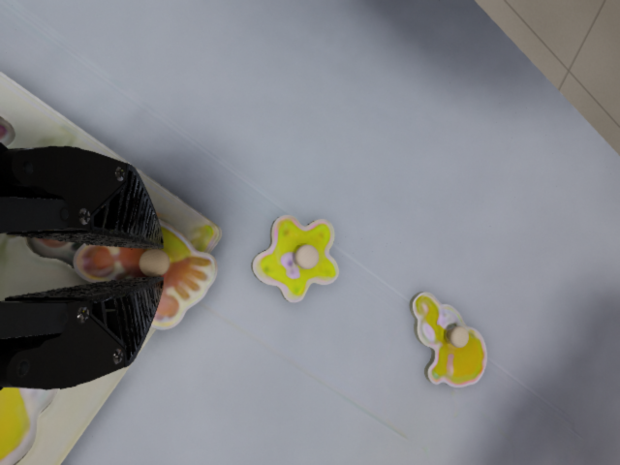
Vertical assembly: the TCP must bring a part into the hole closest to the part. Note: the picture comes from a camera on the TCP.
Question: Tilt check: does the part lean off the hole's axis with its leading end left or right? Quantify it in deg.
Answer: 0°
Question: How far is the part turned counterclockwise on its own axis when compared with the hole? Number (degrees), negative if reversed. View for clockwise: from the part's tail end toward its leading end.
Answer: -2
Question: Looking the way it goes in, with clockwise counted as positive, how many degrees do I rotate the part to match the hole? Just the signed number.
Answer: -2
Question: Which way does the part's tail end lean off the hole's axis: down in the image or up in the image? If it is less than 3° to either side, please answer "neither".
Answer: neither
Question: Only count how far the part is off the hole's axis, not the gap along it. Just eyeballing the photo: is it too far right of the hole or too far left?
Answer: It's too far right.
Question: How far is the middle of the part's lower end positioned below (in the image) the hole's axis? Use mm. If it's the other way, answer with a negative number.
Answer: 12.8
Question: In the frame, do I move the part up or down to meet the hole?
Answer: up
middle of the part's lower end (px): [148, 265]
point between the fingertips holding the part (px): [153, 262]
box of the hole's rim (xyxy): [25, 171, 177, 301]
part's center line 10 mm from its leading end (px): [149, 265]
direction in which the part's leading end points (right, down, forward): [-0.36, 0.05, 0.93]
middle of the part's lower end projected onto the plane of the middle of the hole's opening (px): [148, 264]
